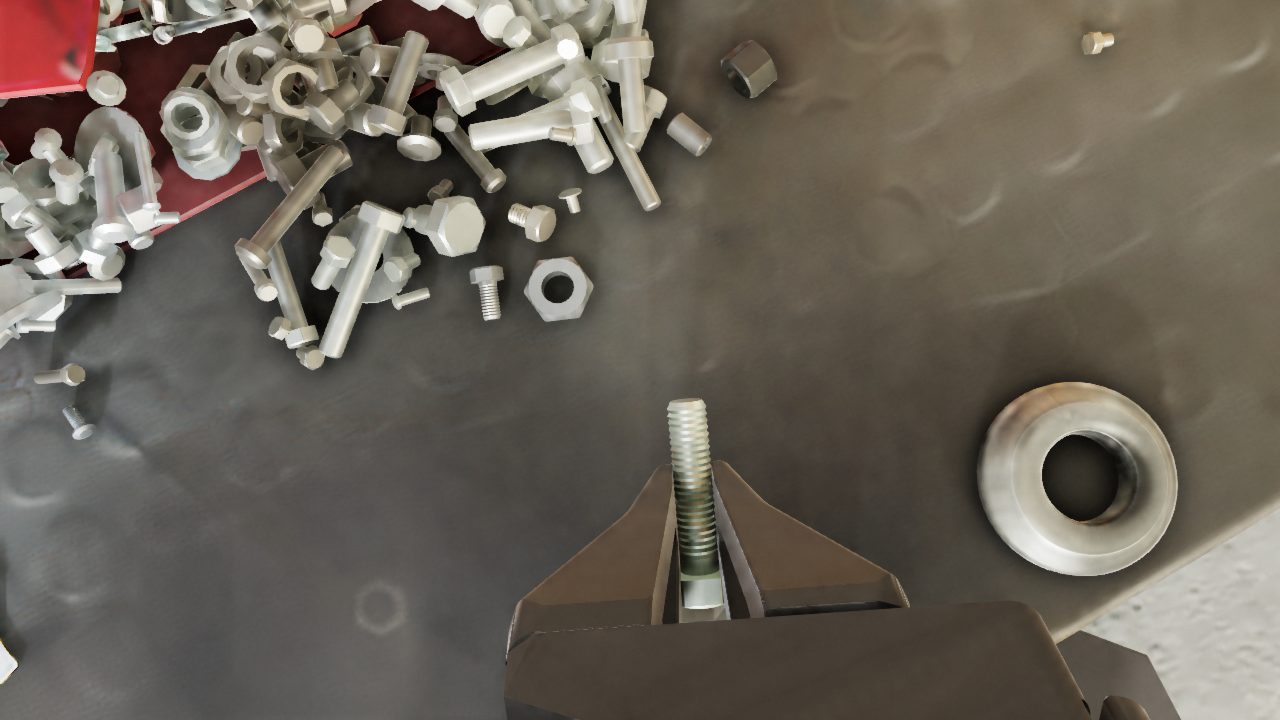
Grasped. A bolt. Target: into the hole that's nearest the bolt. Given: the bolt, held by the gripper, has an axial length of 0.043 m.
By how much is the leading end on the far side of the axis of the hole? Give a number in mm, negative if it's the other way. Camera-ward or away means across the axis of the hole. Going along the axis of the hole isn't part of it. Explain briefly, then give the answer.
Leading end at (702, 598), hole at (693, 599)
Gap along the axis ≈ 2.8 mm
Pushed straight in, it lands at (703, 609)
Its miss has a component of 10.1 px nearer to the camera
Scale that way ≈ 2.79 px/mm
Offset = 10.1 / 2.79 = 3.6 mm
So: -3.6
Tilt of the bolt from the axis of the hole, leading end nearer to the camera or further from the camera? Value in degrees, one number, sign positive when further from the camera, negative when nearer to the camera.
-17
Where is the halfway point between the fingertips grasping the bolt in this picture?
(693, 487)
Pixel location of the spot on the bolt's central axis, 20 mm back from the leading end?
(695, 507)
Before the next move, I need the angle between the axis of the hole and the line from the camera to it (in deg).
54°
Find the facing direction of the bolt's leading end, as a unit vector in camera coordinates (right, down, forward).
[0.09, 0.99, 0.07]
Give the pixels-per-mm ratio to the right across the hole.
4.5
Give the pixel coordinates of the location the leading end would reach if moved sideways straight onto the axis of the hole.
(692, 589)
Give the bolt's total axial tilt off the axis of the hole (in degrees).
17°
